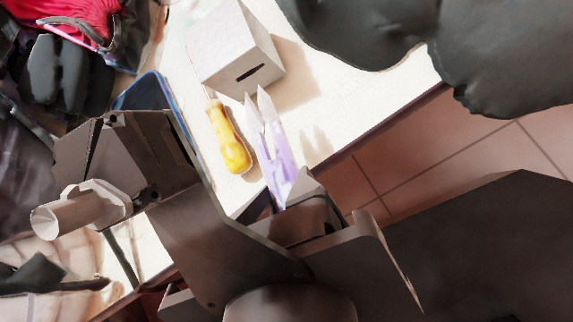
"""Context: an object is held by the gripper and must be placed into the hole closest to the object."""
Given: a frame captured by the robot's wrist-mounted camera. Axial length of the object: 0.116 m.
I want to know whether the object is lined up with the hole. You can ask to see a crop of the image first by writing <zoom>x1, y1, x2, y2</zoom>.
<zoom>120, 0, 360, 240</zoom>
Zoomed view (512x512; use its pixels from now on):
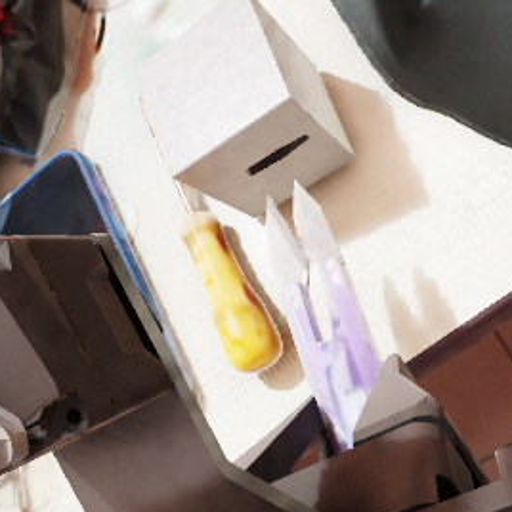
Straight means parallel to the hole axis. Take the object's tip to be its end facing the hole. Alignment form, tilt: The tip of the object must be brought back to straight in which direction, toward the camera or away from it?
The tip must be brought back 4° toward the camera.
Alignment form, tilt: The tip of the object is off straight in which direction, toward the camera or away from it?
The tip is off straight by 4° away from the camera.
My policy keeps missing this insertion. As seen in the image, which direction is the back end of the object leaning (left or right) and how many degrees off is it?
Left, 2 degrees
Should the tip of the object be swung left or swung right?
It should be swung left.
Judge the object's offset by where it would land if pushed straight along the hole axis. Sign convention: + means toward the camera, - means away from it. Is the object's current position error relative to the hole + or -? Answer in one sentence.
The error is +.
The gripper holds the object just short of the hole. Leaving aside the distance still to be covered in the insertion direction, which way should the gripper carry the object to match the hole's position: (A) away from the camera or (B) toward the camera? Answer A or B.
A
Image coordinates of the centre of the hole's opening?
(277, 155)
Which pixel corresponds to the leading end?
(281, 187)
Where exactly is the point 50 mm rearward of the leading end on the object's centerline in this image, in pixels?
(322, 305)
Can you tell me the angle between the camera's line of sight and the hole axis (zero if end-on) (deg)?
58 deg
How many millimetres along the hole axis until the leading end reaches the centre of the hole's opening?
23 mm
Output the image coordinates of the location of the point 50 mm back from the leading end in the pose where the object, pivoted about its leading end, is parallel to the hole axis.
(328, 307)
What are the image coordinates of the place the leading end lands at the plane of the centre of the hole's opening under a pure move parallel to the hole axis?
(261, 137)
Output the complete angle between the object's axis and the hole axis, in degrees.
4 deg
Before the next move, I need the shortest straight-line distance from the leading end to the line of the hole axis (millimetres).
16 mm
